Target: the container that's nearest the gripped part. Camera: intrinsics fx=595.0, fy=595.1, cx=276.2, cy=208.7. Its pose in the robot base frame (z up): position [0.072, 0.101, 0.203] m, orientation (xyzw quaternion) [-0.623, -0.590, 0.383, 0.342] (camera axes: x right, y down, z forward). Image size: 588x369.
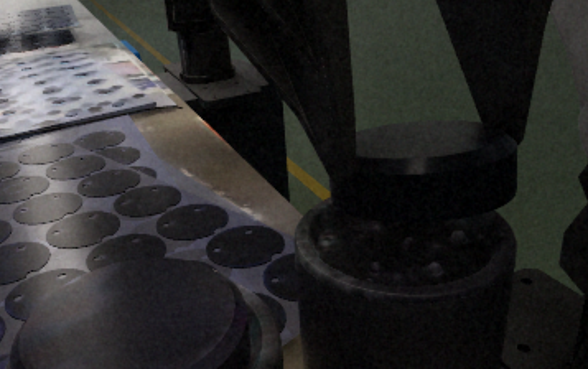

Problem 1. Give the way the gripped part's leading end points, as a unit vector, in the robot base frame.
[0.17, 0.04, -0.98]
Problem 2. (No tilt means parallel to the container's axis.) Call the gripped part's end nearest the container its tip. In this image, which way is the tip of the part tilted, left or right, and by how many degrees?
Right, 4.6 degrees
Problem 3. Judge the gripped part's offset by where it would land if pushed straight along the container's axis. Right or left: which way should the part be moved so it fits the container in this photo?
left
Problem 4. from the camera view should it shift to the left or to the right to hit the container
to the left
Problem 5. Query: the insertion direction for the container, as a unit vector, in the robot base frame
[0.00, 0.00, -1.00]
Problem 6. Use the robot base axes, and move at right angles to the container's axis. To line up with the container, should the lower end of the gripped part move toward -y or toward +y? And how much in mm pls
6.1 mm -y
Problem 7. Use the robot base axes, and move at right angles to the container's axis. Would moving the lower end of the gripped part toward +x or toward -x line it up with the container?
+x
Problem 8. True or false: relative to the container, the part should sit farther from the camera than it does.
False
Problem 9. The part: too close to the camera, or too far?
Too far
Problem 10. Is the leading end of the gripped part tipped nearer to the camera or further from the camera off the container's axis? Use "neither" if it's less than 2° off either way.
nearer
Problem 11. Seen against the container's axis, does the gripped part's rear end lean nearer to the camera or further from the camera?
further
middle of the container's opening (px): x=401, y=230
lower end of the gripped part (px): x=420, y=190
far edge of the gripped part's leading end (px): x=421, y=166
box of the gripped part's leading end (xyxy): [331, 166, 516, 222]
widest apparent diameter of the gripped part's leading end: 185 px
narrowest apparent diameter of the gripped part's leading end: 56 px
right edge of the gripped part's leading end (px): x=516, y=186
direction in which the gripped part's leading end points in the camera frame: [0.12, 0.94, 0.32]
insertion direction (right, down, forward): [0.07, 0.88, 0.47]
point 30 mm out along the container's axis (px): x=404, y=146
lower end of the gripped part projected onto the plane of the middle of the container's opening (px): x=418, y=225
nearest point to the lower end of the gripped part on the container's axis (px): x=402, y=195
